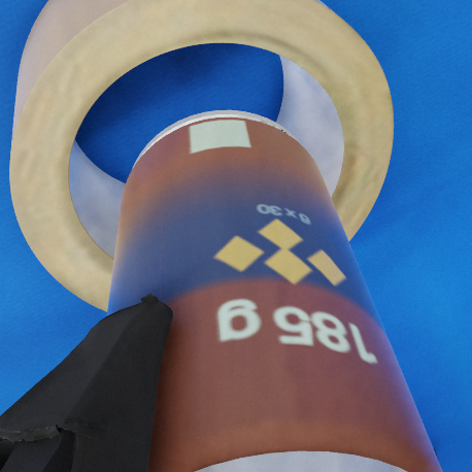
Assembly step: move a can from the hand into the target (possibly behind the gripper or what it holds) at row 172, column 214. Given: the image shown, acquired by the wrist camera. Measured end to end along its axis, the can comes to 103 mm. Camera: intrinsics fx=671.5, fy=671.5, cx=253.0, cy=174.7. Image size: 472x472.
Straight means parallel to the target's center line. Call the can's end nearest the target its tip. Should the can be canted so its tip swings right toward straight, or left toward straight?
Left

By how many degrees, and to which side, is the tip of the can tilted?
8.6° to the right

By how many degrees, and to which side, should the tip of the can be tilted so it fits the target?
8.6° to the left

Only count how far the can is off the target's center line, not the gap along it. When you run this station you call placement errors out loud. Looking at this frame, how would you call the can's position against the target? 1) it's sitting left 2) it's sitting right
1

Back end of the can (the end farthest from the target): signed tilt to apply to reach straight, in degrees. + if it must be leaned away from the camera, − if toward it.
5.3°

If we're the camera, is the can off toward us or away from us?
away from us

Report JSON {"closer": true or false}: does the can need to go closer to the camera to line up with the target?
{"closer": true}
